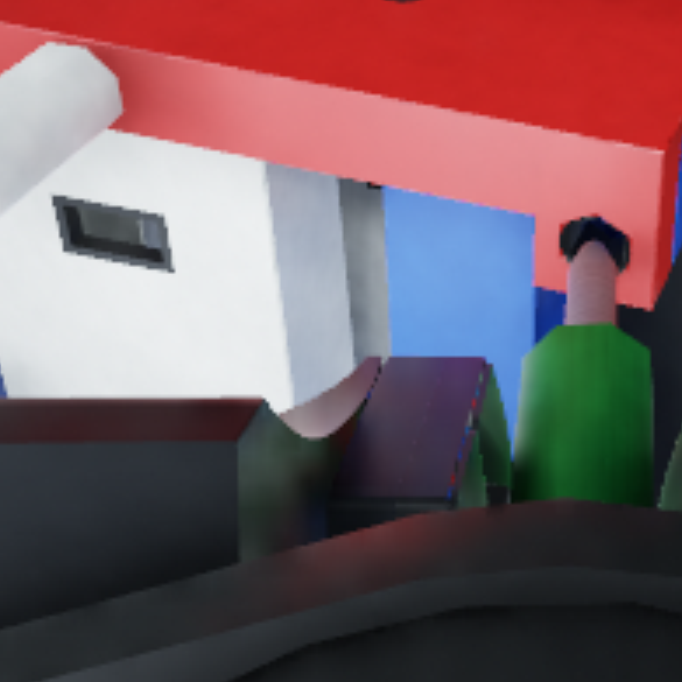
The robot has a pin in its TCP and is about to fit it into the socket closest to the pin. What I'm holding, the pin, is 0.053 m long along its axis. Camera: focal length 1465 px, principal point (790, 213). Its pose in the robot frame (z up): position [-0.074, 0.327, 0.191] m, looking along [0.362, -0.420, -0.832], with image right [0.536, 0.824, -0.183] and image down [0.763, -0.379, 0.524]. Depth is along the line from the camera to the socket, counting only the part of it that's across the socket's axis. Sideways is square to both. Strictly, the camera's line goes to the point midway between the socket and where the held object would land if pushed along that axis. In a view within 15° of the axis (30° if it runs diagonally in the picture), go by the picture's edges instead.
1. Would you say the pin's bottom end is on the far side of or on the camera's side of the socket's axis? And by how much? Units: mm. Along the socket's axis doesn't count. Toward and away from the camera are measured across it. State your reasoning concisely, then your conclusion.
Leading end at (594, 249), socket at (594, 248)
Gap along the axis ≈ 0.3 mm
Pushed straight in, it lands at (594, 247)
Its miss has a component of 1.0 px towards the camera
Scale that way ≈ 6.26 px/mm
Offset = 1.0 / 6.26 = 0.2 mm
Answer: camera's side, 0.2 mm
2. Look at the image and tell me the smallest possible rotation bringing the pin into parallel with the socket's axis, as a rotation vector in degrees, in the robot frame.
[13, -9, 0]
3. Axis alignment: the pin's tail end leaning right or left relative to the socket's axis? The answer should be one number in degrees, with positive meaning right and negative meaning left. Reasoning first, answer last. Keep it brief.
Leading end at (594, 249)
30 mm back along its center line: (587, 404)
If it were straight, that would be at (513, 398)
The difference has a component of 67.8 px right
At about 9.2 px/mm, that's 67.8 / 9.2 = 7.4 mm
Its tail end leans asin(7.4 / 30) = 14° that way, so its leading end points left
Answer: 14
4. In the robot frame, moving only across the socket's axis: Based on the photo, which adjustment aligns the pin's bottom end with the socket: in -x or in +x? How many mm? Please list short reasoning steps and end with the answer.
Move right ≈ 0.0 mm, along [0.87, 0.50, 0.00]
Move away from the camera ≈ 0.2 mm, along [0.50, -0.87, 0.00]
x: 0.0 × 0.87 + 0.2 × 0.5 = 0.1 mm
Answer: +x, 0.1 mm
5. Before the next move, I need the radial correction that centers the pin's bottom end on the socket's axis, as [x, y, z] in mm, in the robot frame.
[0.1, -0.1, 0.0]
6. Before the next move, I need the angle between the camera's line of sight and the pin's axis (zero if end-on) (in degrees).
34 deg
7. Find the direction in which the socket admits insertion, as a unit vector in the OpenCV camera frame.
[0.18, -0.52, 0.83]
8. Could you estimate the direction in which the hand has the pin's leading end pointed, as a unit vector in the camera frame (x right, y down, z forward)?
[-0.09, -0.54, 0.83]
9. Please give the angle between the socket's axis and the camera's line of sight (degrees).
38 deg
